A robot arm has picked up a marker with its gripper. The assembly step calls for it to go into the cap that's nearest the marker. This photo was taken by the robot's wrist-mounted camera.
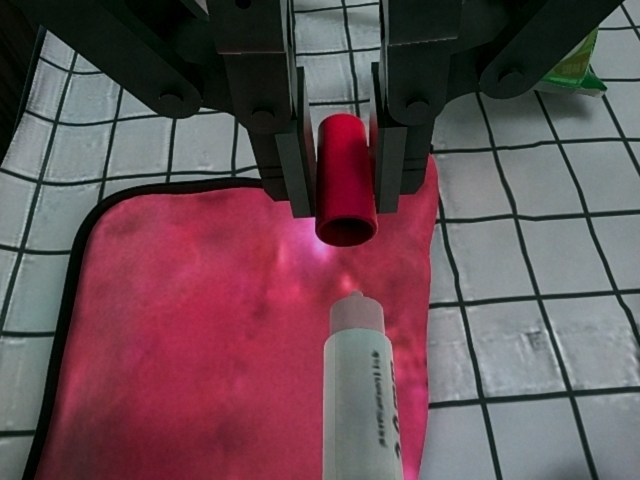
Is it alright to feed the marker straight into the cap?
Not yet. Swing the marker's back end 12 degrees away from the camera, pivoting on its leading end. Shift the marker 0.002 m left and 0.001 m away from the camera. Then push it straight in.
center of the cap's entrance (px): (346, 232)
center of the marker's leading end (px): (355, 291)
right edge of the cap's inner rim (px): (373, 230)
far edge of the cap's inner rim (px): (347, 246)
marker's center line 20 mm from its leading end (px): (358, 364)
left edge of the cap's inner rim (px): (319, 233)
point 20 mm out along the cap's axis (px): (349, 302)
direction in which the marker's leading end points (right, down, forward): [0.01, -0.73, 0.68]
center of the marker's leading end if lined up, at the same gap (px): (349, 293)
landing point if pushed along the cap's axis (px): (352, 230)
